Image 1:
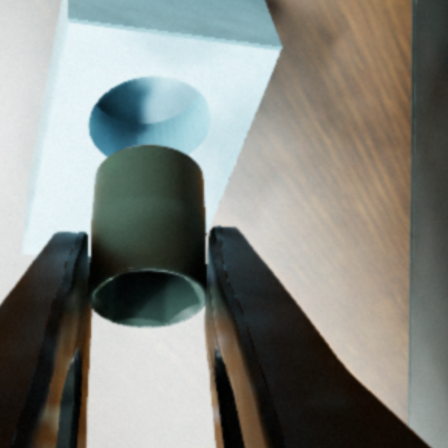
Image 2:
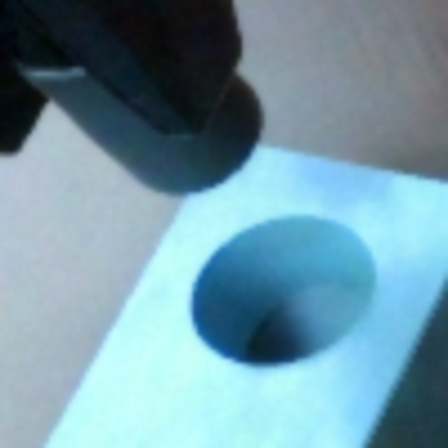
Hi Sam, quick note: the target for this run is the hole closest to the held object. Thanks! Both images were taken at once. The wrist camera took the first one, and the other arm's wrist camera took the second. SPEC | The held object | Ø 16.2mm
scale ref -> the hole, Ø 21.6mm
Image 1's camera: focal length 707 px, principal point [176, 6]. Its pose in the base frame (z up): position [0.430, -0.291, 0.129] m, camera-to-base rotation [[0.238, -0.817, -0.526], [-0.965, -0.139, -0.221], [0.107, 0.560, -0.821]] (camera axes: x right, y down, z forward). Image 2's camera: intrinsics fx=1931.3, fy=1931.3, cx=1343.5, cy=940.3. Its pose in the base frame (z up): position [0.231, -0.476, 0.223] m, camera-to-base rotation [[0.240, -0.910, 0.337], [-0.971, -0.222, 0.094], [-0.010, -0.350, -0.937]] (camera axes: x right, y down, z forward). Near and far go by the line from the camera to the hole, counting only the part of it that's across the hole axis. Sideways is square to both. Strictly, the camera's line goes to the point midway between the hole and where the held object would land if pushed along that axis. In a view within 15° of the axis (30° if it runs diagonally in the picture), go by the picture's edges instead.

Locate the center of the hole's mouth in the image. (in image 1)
[150, 123]
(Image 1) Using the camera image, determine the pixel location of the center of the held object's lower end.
[149, 177]
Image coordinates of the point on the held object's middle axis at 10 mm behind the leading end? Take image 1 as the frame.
[148, 237]
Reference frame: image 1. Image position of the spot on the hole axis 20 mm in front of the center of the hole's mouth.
[160, 216]
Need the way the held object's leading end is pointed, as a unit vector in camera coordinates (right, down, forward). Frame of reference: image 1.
[-0.02, -0.64, 0.77]
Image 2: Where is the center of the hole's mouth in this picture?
[283, 289]
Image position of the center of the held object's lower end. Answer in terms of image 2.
[196, 135]
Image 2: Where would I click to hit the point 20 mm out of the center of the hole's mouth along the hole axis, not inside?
[186, 166]
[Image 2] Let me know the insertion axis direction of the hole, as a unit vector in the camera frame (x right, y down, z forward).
[0.01, 0.35, 0.94]
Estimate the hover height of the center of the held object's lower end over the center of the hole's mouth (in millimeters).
17.8 mm
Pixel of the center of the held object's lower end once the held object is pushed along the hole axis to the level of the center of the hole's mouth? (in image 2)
[281, 247]
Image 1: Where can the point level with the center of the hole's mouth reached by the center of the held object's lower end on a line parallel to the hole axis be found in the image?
[141, 97]
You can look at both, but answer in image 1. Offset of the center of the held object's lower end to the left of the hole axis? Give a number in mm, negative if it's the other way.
1.1
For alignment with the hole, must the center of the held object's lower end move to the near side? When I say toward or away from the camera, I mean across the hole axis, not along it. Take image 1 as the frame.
no
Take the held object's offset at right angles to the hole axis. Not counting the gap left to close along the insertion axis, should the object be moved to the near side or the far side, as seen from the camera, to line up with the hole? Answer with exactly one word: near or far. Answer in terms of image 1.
far
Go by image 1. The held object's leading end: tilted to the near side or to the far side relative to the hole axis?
near side
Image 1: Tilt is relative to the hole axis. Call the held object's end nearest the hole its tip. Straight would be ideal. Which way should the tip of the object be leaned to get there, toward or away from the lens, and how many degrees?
Away from the lens, 5°
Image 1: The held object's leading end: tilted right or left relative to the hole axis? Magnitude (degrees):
right, 5°
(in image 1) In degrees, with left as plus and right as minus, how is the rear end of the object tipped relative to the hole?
+5°
